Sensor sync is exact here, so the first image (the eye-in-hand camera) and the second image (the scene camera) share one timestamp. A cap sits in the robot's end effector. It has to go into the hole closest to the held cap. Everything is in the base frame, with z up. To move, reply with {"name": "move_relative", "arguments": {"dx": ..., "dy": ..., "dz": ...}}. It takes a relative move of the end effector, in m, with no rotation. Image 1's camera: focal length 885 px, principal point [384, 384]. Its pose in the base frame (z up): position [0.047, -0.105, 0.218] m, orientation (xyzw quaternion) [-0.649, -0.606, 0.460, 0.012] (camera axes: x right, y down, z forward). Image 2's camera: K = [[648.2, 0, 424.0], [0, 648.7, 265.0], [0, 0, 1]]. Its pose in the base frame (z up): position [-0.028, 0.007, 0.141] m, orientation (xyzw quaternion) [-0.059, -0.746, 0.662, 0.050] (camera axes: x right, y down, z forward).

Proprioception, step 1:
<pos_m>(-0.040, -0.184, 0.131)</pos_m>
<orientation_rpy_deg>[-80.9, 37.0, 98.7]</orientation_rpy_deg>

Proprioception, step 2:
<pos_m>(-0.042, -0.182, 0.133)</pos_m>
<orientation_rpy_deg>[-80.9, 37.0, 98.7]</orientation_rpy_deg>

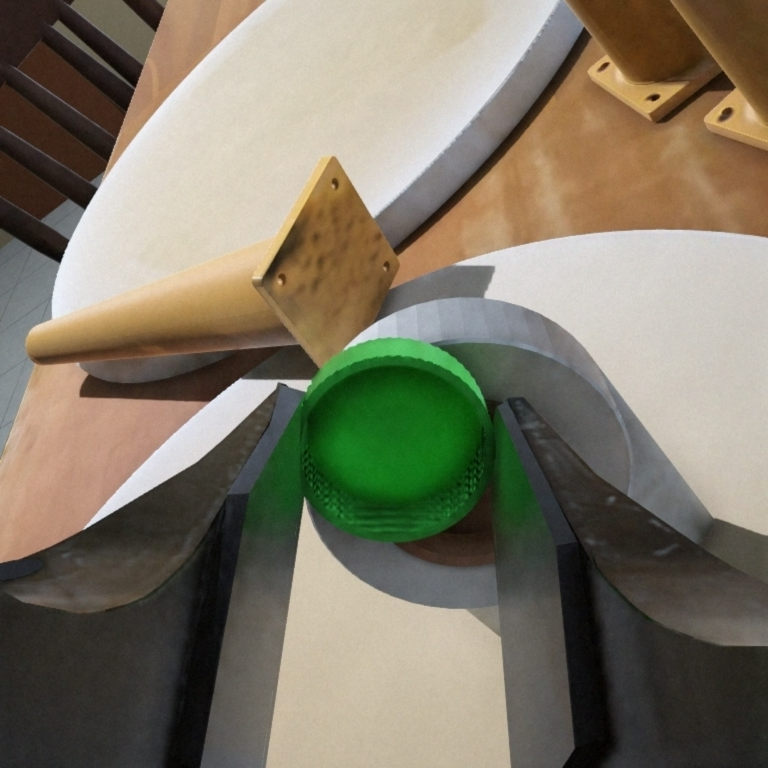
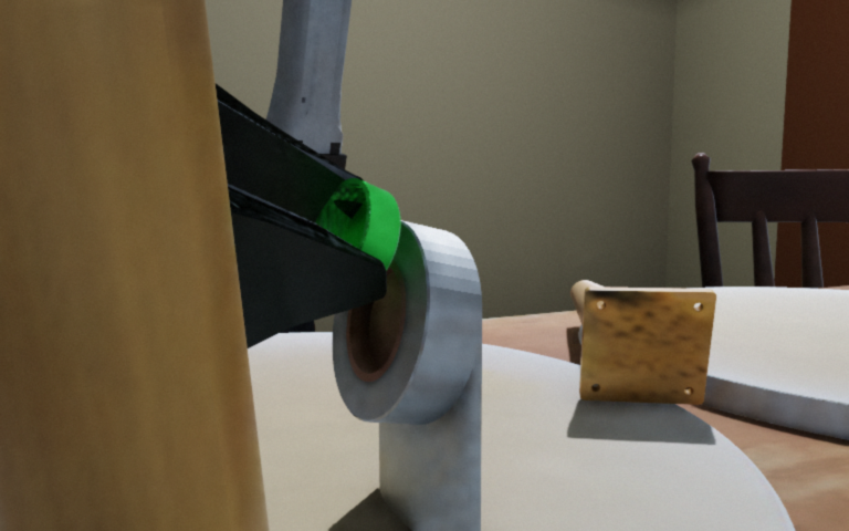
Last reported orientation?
[-80.9, 37.0, 98.7]
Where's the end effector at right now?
(-0.042, -0.182, 0.133)
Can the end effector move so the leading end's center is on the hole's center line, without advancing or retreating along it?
{"name": "move_relative", "arguments": {"dx": 0.004, "dy": 0.003, "dz": -0.022}}
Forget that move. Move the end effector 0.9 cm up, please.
{"name": "move_relative", "arguments": {"dx": 0.000, "dy": 0.000, "dz": 0.009}}
